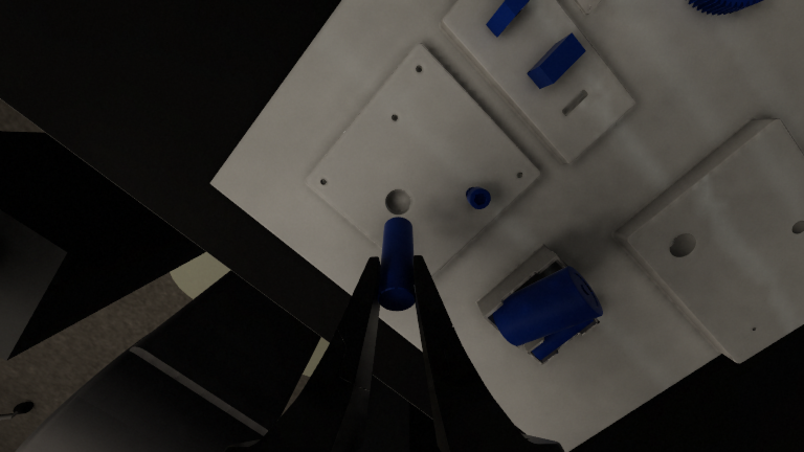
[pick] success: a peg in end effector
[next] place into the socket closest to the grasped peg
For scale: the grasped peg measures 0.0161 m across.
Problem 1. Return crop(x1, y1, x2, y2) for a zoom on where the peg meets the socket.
crop(300, 140, 490, 330)
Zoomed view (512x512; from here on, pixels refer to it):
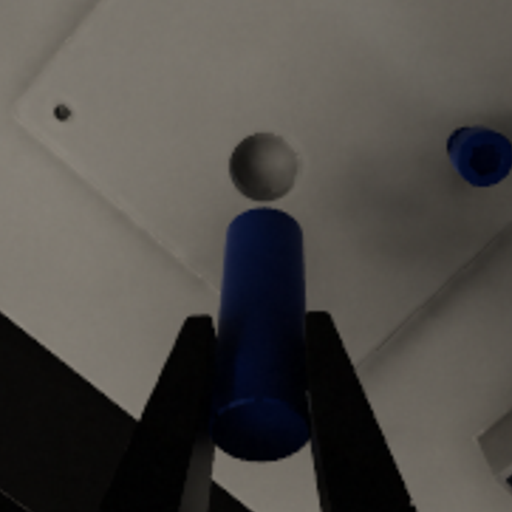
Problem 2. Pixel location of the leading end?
(264, 237)
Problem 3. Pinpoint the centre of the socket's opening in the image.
(264, 167)
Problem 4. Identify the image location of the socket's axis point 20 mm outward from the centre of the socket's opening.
(262, 186)
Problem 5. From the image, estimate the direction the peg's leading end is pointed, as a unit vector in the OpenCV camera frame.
[0.00, -0.62, 0.79]
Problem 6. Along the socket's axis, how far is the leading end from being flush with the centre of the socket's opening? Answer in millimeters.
Hard to tell when looking along the axis: roughly 26 to 45 mm. A side view would help.
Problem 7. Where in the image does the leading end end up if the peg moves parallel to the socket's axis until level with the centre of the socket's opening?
(267, 198)
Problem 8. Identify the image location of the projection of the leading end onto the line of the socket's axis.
(260, 201)
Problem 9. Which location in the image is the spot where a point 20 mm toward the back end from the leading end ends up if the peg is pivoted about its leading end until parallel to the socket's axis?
(261, 269)
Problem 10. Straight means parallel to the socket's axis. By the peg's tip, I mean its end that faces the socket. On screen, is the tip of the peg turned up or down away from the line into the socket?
up
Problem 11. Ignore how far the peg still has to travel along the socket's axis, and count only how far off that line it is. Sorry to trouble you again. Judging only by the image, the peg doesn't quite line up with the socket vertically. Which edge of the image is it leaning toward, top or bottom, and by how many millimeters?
Bottom, 7.7 mm
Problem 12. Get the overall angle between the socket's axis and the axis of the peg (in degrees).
21.4 degrees
